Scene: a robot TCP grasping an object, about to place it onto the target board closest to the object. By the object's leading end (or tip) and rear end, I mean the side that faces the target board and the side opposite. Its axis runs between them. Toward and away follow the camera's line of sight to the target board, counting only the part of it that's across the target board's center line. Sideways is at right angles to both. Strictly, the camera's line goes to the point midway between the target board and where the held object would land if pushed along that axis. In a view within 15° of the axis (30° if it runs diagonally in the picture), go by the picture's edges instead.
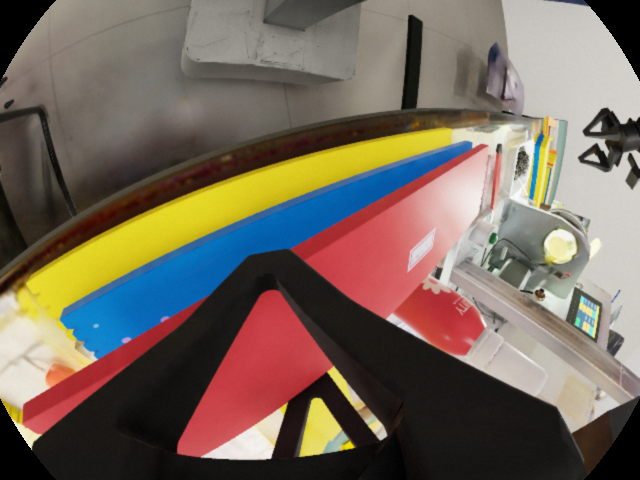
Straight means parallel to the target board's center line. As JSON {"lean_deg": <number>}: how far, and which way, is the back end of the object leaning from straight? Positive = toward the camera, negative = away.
{"lean_deg": -5.9}

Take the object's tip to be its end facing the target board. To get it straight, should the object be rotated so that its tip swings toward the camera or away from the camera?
Away from the camera

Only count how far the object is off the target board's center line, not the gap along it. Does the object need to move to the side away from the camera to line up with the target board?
Yes

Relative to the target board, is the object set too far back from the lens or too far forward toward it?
Too far forward toward the lens, 3.3 mm.

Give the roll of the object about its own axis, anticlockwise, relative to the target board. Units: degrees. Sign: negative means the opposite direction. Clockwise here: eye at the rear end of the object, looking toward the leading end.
-1.5

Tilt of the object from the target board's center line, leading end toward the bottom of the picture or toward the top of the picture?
Down
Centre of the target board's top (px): (345, 243)
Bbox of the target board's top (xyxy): [57, 141, 472, 393]
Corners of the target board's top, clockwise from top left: (57, 319), (472, 141), (465, 208), (139, 393)
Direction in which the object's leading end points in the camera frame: [-0.65, -0.36, 0.67]
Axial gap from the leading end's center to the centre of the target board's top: 33.1 mm
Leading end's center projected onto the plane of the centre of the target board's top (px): (345, 236)
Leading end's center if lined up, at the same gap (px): (383, 269)
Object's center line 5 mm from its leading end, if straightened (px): (391, 266)
